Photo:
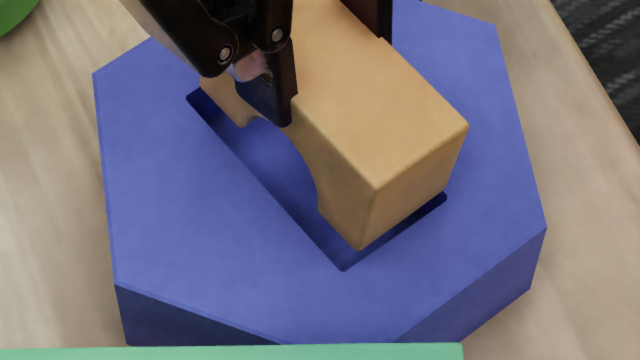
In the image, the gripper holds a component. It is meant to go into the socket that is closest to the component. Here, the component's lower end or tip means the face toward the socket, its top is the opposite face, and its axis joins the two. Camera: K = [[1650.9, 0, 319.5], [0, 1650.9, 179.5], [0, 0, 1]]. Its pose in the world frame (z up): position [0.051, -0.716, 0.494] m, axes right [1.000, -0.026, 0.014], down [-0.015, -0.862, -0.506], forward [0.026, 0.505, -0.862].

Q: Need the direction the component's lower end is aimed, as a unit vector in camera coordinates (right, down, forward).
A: [-0.13, 0.49, 0.86]

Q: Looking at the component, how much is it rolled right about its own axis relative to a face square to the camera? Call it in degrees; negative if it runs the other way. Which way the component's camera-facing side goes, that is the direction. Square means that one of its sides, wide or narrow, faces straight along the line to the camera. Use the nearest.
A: -36

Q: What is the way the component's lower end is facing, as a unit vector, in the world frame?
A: [-0.12, 0.01, -0.99]

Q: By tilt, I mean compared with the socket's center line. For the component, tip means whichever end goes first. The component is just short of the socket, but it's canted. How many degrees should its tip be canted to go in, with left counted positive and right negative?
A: -7°

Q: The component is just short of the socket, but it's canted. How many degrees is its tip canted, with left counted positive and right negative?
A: +7°

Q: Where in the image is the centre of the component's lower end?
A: (320, 137)

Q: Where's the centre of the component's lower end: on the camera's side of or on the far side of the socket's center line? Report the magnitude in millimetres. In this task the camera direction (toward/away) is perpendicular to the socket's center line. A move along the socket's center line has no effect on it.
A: Camera's side, 0.2 mm

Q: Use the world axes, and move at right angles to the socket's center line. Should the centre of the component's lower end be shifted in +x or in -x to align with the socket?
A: -x

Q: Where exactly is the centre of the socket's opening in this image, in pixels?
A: (313, 147)

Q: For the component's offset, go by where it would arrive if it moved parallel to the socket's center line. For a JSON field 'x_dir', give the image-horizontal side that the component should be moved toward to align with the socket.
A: left

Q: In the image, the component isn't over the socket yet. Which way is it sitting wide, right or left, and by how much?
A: Right, 2.1 mm

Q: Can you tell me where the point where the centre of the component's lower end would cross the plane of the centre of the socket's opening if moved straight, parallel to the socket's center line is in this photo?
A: (320, 147)

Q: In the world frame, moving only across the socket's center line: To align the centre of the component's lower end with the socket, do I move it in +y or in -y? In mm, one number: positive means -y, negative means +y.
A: -0.3

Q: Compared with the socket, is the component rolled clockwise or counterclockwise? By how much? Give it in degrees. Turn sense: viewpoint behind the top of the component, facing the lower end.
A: Counterclockwise, 3°

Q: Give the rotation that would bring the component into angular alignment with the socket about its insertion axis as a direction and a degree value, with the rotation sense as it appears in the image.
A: clockwise 3 deg

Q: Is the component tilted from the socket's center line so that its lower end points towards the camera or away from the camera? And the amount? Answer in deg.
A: 0°

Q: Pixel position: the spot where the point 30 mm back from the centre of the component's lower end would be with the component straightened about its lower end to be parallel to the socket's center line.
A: (322, 85)
